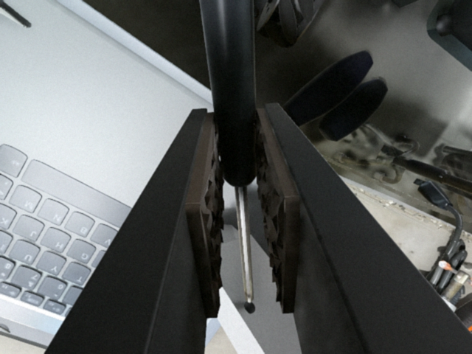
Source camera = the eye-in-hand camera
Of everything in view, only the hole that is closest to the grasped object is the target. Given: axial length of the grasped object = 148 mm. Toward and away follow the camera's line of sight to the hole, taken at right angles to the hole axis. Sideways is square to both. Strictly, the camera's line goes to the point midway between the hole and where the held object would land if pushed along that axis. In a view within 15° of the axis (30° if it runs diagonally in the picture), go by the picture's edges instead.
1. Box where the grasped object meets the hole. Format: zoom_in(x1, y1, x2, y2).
zoom_in(210, 254, 310, 354)
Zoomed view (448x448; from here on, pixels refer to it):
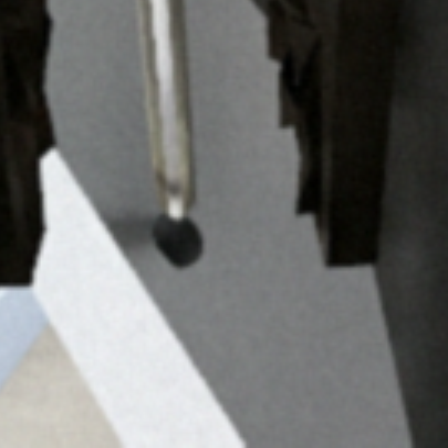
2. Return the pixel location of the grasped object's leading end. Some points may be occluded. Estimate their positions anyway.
(178, 222)
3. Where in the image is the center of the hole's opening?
(178, 240)
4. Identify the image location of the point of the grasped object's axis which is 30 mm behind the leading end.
(164, 45)
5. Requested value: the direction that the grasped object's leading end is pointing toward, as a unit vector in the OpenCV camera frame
[0.07, 0.81, 0.59]
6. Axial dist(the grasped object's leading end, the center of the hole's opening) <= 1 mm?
yes
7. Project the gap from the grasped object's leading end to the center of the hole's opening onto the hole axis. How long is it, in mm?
0 mm
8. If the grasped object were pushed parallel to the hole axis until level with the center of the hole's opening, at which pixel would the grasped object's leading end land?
(177, 222)
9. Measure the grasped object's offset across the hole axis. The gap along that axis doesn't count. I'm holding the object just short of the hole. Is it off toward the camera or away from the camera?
It's off away from the camera.
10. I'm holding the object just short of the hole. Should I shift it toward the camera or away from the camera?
I should shift it toward the camera.
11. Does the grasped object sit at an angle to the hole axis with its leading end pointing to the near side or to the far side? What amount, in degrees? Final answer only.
far side, 18°
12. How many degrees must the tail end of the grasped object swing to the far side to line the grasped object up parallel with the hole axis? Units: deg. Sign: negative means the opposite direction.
18
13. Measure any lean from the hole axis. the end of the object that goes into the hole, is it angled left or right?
right
